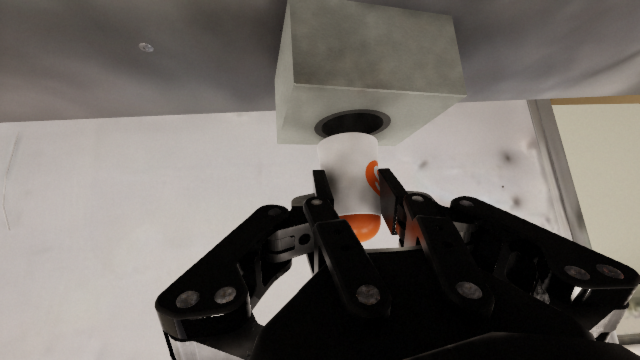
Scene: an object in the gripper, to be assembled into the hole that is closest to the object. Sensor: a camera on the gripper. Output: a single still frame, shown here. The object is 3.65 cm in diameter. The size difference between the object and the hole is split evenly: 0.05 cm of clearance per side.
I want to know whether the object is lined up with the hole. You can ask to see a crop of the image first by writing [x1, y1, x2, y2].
[290, 100, 460, 270]
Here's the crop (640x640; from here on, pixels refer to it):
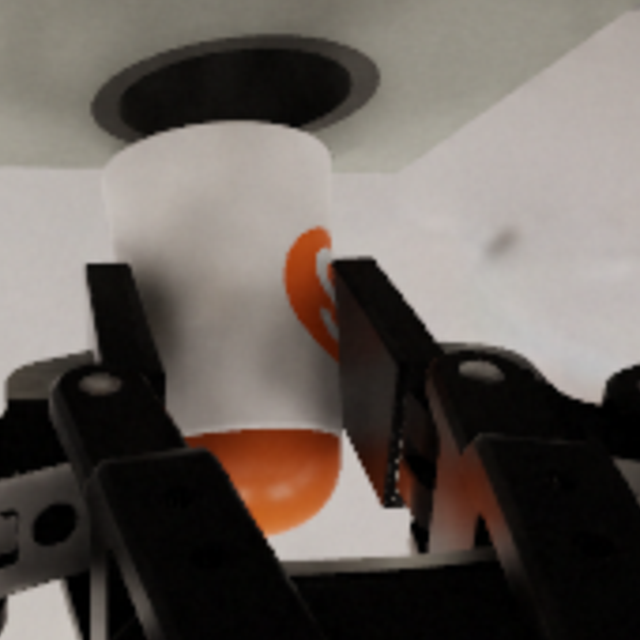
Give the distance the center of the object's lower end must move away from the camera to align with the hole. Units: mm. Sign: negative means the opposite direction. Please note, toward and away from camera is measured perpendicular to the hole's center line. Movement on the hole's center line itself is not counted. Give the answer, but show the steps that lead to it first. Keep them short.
Leading end at x=214, y=174, hole at x=233, y=100
Gap along the axis ≈ 11.4 mm
Pushed straight in, it lands at x=208, y=107
Its miss has a component of 3.8 px away from the camera
Scale that way ≈ 2.38 px/mm
Offset = 3.8 / 2.38 = 1.6 mm
=> -1.6
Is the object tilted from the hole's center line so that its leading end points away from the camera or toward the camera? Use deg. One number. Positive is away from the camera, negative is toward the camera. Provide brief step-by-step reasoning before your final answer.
If it were straight, the object would be seen about 71° from end-on
It's seen about 66° from end-on
Its back end leans 71 - 66 = 5° toward the camera, so its leading end points away from the camera
=> 5
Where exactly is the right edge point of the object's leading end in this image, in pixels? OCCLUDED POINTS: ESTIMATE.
x=330, y=161
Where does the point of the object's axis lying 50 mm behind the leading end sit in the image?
x=243, y=486
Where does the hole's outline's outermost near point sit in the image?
x=230, y=50
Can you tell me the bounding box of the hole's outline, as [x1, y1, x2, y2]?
[117, 48, 352, 143]
